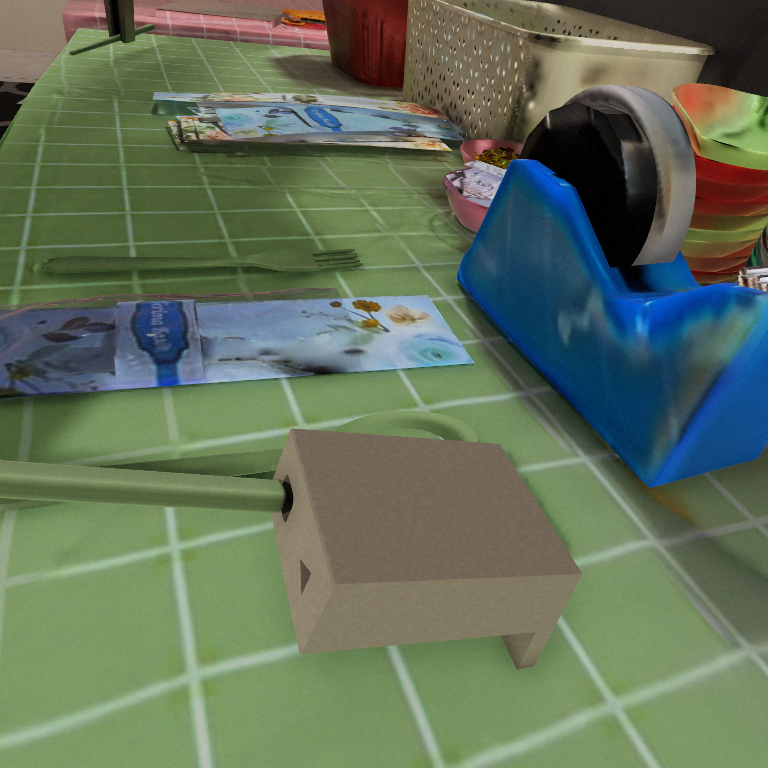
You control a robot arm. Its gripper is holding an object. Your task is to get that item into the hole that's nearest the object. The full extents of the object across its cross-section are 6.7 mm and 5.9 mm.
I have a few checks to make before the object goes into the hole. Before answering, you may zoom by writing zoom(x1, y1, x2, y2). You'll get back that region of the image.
zoom(130, 410, 340, 620)
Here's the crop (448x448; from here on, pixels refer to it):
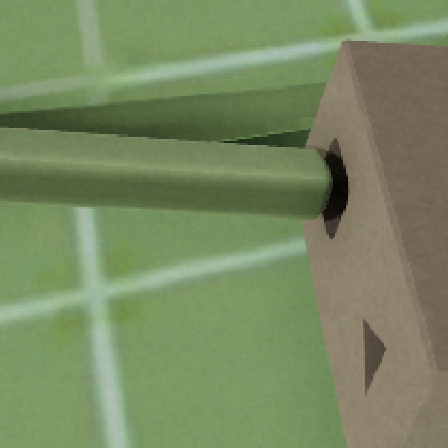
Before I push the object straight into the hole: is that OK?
Not yet. Tilt the object's tail end 2 deg toward the bottom of the picture and 3 deg away from the viewer, pivoting on its leading end. Twist it 13 deg clockwise, as seen from its tail end. Then guide it straight in.
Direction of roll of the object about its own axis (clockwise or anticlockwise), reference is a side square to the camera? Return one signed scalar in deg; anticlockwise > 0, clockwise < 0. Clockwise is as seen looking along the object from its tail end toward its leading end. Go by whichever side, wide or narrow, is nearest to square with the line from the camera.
-33
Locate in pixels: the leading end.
[322, 185]
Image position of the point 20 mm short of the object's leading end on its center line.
[133, 173]
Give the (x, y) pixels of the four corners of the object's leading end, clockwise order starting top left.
[322, 144], [337, 179], [322, 226], [308, 190]
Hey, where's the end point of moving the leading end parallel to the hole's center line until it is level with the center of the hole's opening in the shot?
[333, 185]
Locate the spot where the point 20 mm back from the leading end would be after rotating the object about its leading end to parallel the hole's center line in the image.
[130, 180]
